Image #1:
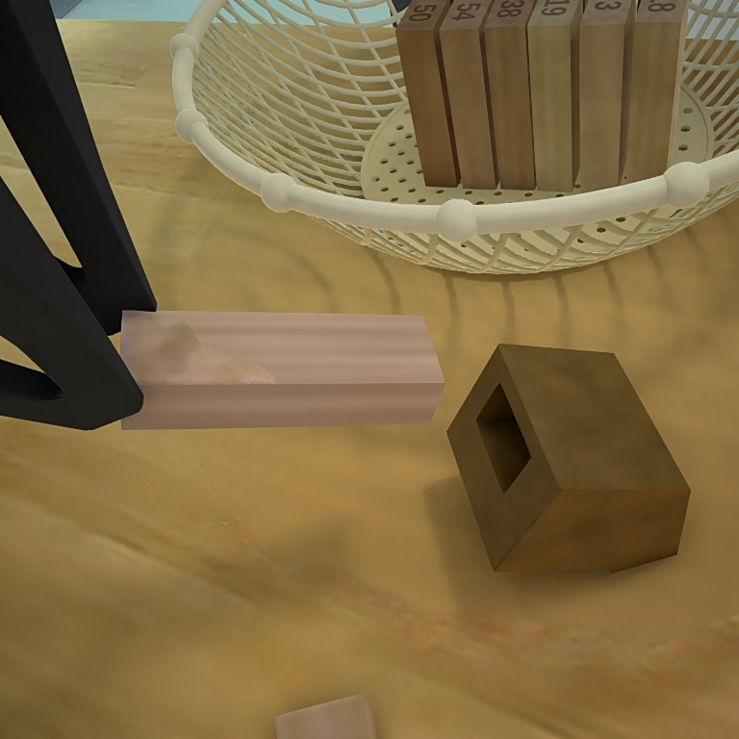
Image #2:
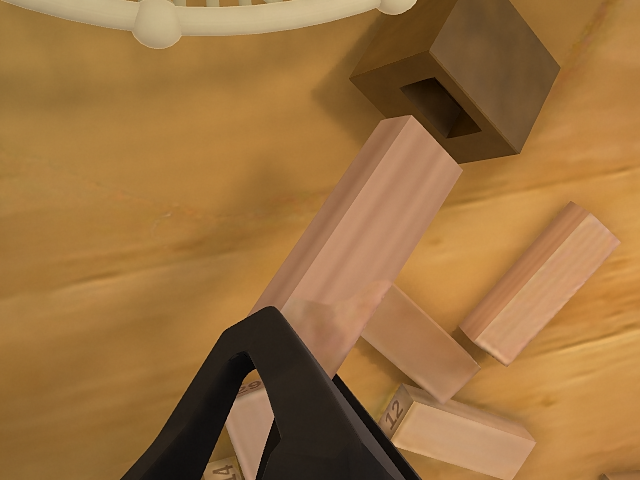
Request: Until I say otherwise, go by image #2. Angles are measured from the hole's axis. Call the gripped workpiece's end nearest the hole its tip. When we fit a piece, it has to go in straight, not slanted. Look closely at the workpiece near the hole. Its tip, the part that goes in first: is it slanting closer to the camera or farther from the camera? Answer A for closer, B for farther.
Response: A
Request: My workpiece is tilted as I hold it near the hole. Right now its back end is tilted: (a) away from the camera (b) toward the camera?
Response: a
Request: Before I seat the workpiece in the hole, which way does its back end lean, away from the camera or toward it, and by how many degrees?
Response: Away from the camera, by 5.0 degrees.
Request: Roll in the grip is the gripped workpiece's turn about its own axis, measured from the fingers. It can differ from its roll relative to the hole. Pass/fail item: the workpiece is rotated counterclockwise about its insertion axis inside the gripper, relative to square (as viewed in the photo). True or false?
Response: True
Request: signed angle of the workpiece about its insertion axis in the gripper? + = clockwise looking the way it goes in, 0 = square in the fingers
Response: -7.6°
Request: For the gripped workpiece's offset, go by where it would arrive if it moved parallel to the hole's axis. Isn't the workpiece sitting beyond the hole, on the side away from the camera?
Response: No
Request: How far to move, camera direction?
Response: 15.9 mm away from the camera.
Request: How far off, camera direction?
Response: 15.9 mm too close to the camera.
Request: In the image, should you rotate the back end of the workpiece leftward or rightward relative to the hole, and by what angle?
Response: Rightward, 4.4°
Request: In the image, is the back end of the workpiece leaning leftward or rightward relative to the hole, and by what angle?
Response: Leftward, 4.4°
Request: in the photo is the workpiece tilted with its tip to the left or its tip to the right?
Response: right
